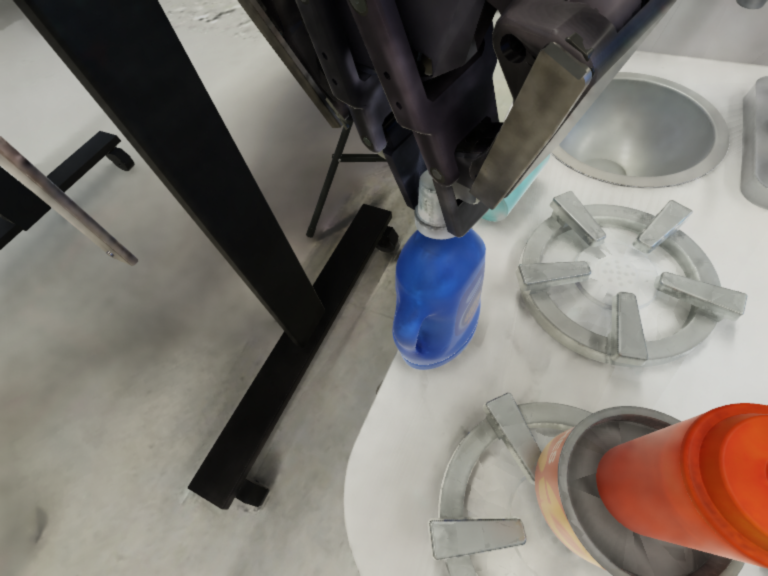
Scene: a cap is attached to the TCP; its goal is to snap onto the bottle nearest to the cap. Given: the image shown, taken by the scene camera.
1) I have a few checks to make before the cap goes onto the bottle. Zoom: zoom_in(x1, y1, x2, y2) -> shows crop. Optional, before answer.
zoom_in(400, 180, 500, 280)
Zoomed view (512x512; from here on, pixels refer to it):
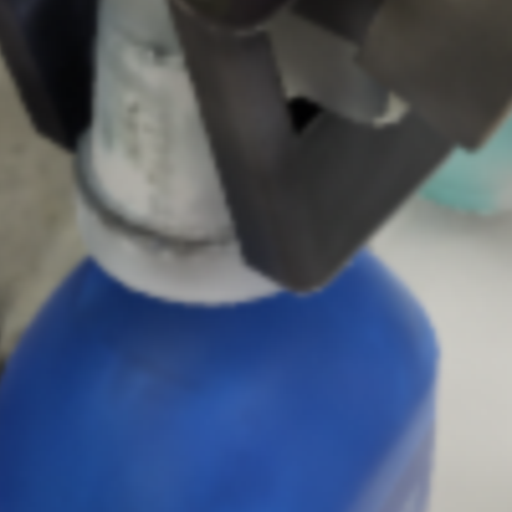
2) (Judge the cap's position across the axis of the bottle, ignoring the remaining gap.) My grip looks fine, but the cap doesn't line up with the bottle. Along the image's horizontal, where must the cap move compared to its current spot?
To the left of it.
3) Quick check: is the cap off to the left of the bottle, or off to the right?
It's off to the right.
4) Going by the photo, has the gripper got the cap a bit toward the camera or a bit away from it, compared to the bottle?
A bit away from the camera, 5.6 mm.
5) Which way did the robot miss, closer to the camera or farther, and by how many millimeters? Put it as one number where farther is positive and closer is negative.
+5.6 mm
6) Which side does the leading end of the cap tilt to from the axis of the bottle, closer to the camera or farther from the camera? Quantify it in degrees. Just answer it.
9° closer
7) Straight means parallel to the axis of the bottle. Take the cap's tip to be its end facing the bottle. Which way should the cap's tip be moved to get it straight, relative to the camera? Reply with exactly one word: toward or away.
away
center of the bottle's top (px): (193, 305)
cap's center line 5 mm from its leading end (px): (213, 169)
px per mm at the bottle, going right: 10.6
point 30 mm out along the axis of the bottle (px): (198, 80)
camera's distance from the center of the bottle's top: 19.1 cm
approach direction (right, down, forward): [0.11, 0.51, 0.85]
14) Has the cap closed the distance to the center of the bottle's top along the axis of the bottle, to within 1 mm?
no
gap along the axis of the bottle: 7.0 mm
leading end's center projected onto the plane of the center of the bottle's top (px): (212, 259)
